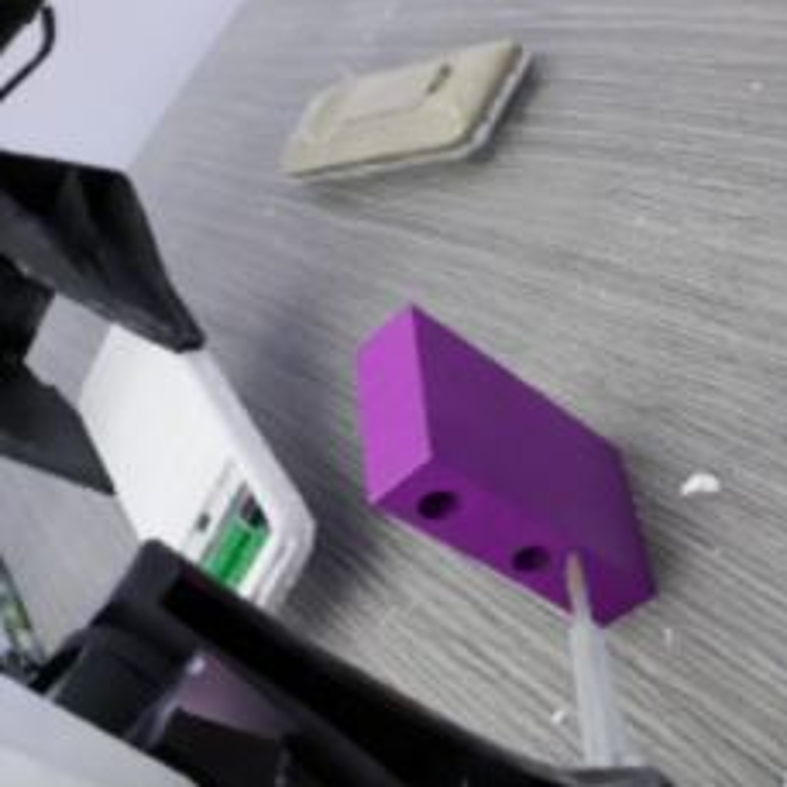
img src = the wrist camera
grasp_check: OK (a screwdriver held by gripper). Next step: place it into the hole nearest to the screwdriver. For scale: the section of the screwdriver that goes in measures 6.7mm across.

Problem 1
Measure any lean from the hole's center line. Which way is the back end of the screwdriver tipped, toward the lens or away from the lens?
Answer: Toward the lens
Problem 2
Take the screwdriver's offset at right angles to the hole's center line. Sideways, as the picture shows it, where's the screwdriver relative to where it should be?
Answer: Too far right
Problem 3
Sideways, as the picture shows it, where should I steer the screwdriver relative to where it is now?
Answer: Further left
